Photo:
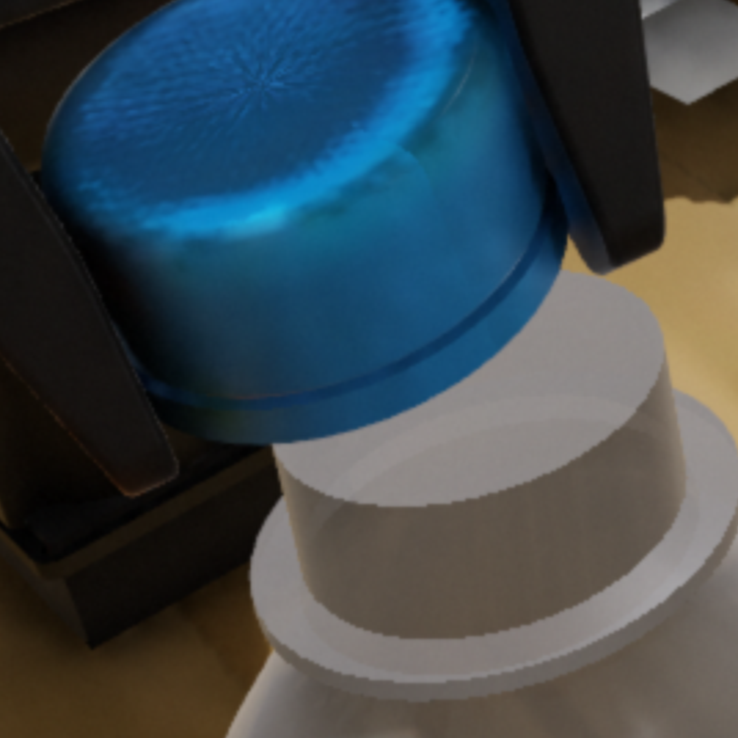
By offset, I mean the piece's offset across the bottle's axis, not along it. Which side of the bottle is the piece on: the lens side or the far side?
the far side

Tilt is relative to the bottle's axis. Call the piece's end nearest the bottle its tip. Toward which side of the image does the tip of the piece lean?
Right

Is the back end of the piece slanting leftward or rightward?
It slants leftward.

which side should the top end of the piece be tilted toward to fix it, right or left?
right

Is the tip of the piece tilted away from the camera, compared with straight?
Yes

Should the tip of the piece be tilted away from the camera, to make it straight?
No

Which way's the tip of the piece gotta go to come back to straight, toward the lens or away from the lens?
Toward

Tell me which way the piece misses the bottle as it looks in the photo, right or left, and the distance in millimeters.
Left, 6.1 millimeters

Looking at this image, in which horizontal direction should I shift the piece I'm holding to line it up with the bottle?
To the right.
